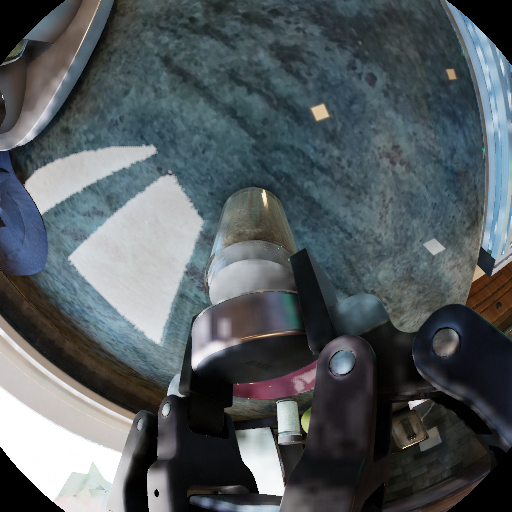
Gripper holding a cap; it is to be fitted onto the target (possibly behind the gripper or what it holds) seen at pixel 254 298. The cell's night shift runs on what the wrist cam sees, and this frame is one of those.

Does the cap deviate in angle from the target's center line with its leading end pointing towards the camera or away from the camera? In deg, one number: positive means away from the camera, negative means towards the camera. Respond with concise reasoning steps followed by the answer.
If it were straight, the cap would be seen about 53° from end-on
It's seen about 62° from end-on
Its rear end leans 62 - 53 = 9° away from the camera, so its leading end points towards the camera
Final answer: -9
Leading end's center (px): (256, 327)
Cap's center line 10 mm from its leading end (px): (261, 353)
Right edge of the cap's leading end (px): (315, 316)
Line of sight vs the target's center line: 45°
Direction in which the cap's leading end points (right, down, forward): [-0.18, -0.67, 0.72]
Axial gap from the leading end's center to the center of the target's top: 14.3 mm
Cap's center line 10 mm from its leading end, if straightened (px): (256, 351)
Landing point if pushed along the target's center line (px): (255, 299)
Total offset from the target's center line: 0.5 mm
